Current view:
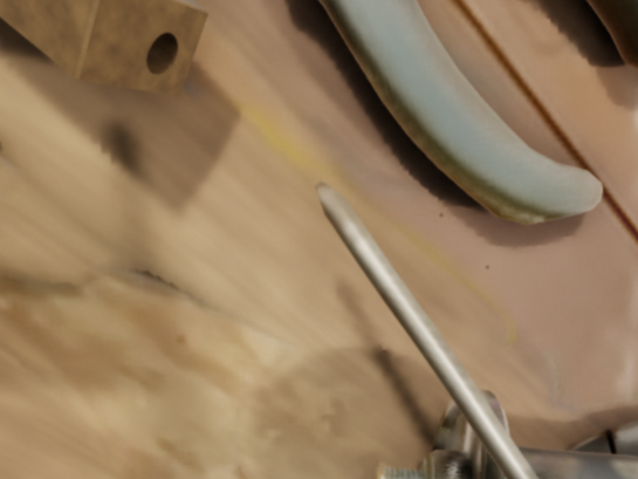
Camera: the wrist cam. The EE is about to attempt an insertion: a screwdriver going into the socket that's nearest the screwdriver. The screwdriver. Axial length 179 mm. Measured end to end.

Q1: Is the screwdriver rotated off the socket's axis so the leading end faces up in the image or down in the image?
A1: up
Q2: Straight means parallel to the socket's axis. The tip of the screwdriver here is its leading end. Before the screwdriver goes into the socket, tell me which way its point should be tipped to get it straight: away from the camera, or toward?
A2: Toward
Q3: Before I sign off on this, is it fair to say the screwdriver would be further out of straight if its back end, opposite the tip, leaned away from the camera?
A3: No
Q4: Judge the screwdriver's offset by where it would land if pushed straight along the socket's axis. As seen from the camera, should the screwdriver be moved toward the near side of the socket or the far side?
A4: near
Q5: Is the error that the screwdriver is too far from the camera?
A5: Yes
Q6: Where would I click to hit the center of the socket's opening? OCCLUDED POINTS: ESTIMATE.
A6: [162, 53]
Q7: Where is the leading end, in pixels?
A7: [319, 183]
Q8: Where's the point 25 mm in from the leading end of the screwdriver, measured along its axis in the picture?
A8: [400, 303]
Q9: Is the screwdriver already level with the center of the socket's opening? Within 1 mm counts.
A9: no
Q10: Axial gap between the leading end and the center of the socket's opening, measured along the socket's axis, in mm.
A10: 33 mm
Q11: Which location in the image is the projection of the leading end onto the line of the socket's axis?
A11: [315, 180]
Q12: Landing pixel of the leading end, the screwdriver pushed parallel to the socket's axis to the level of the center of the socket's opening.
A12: [169, 60]
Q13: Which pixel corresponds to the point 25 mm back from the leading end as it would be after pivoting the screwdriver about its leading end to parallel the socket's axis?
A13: [431, 276]
